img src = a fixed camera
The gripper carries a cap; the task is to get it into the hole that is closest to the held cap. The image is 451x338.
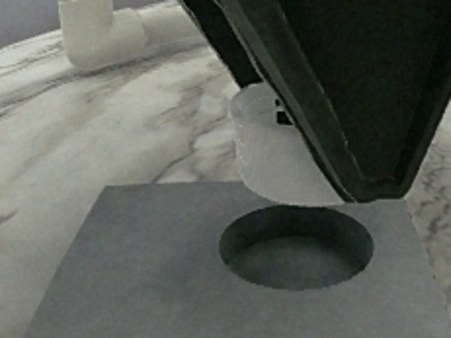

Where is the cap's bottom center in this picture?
[317, 169]
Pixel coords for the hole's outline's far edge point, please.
[298, 204]
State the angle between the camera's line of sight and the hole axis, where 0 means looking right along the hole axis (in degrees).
56.9°
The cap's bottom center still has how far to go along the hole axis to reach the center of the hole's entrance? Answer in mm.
15.5 mm
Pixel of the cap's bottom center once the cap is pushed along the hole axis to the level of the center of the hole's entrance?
[314, 236]
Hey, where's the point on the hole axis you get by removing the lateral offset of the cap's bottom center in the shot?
[297, 173]
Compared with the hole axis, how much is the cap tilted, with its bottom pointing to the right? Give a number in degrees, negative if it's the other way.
3.2
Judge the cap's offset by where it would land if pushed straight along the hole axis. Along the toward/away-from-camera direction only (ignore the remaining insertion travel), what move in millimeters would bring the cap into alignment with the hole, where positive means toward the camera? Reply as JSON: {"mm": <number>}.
{"mm": 2.1}
